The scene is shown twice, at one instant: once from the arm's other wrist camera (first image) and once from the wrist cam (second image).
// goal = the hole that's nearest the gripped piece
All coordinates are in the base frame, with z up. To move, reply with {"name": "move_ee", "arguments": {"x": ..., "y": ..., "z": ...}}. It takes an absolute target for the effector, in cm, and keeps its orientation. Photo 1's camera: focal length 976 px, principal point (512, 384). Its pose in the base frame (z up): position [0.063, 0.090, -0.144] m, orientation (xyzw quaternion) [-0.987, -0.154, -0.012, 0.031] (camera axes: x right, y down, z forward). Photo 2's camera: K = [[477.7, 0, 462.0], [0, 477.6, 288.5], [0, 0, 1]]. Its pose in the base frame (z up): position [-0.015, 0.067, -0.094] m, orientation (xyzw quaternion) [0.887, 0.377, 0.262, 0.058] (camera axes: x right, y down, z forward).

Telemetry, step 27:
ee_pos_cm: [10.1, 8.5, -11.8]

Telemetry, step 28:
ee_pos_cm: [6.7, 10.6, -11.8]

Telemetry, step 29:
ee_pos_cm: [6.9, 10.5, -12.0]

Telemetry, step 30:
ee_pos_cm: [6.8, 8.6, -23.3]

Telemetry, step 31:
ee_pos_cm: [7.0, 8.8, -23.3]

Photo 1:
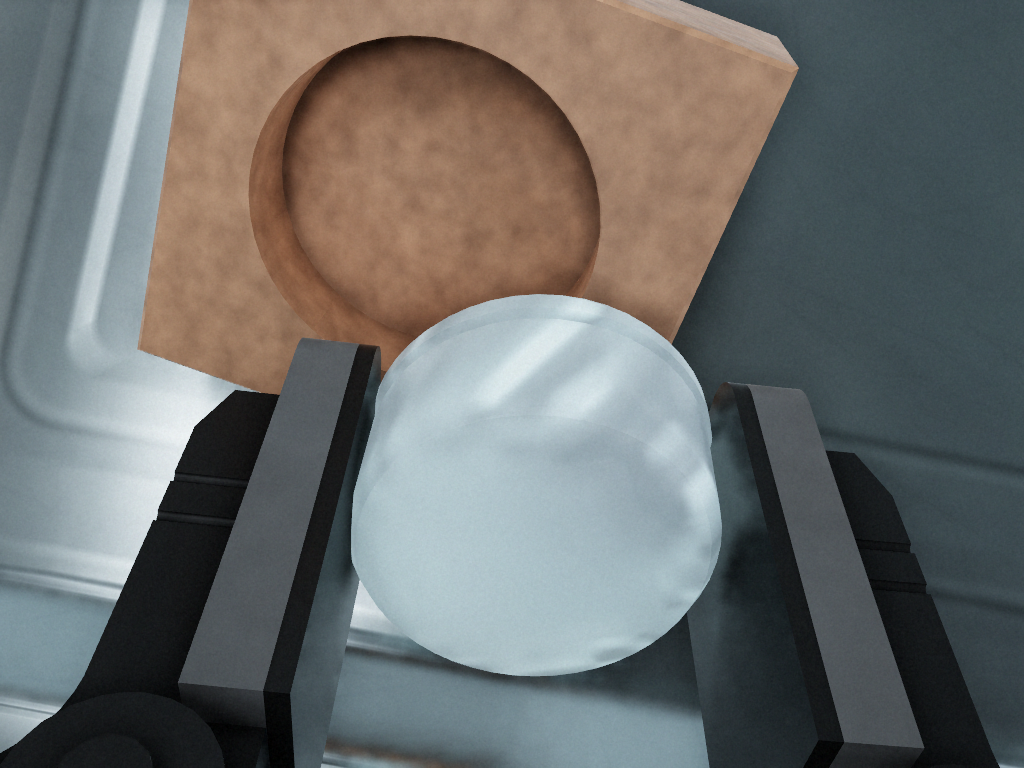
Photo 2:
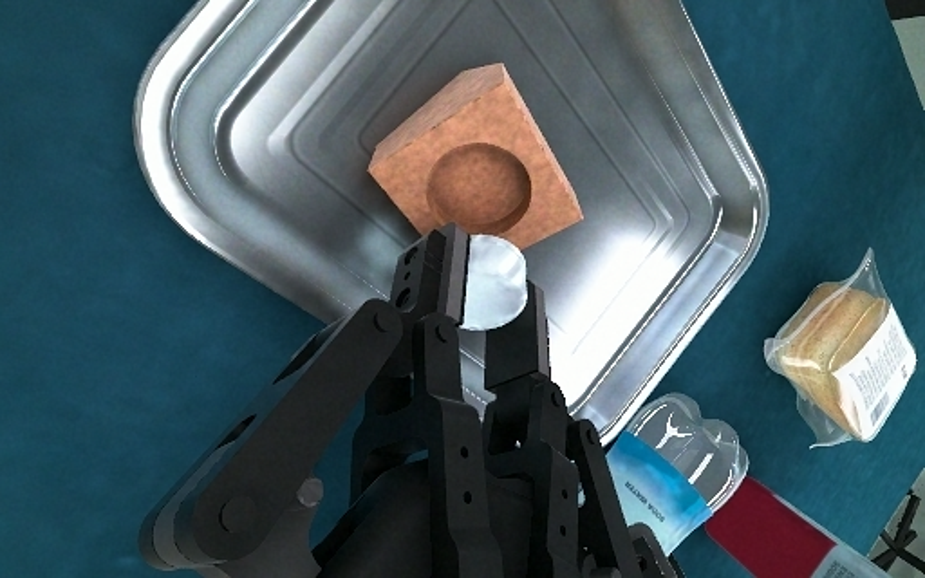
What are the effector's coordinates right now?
[7.0, 8.8, -23.3]
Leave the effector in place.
{"name": "move_ee", "arguments": {"x": 7.0, "y": 8.8, "z": -23.3}}
